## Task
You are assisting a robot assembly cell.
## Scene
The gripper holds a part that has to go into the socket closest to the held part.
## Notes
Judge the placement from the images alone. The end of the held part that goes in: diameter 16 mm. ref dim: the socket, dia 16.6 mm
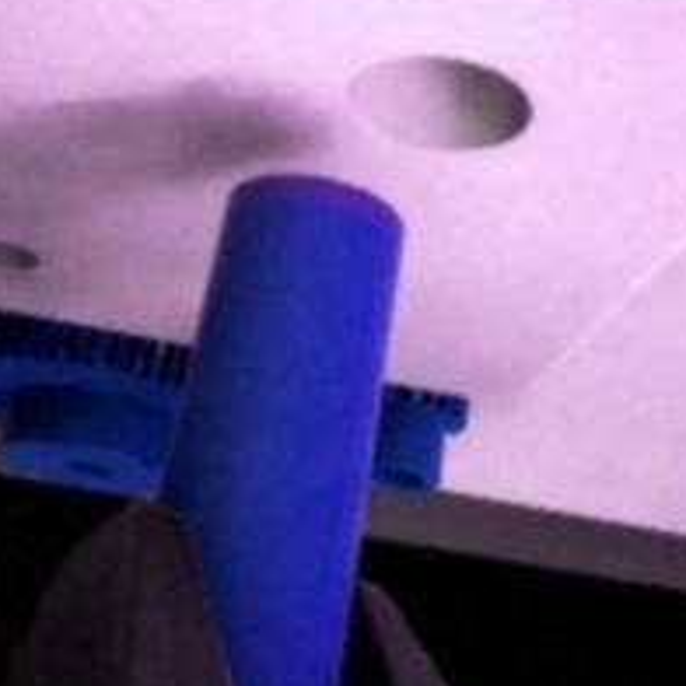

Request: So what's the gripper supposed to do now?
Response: Move the part 9.5 mm right and 2.4 mm closer to the camera. Then slide it straight in.
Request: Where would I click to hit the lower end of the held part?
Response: (316, 213)
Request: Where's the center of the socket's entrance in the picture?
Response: (437, 108)
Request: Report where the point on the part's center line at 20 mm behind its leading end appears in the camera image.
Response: (272, 438)
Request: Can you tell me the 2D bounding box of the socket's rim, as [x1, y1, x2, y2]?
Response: [345, 57, 531, 152]
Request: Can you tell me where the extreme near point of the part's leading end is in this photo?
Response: (318, 173)
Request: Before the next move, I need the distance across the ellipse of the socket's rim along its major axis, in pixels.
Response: 186
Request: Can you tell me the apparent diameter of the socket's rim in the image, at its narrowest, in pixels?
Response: 93
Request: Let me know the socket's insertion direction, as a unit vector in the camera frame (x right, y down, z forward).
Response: [0.14, -0.84, 0.52]
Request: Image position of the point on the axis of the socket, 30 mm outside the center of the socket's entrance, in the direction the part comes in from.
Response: (402, 438)
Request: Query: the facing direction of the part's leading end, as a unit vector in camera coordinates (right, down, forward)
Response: [0.18, -0.84, 0.52]
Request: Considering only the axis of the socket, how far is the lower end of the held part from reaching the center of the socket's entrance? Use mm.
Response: 10.9 mm
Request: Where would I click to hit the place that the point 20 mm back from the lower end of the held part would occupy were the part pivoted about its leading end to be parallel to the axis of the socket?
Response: (281, 439)
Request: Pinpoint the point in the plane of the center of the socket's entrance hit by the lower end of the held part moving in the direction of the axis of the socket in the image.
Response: (333, 107)
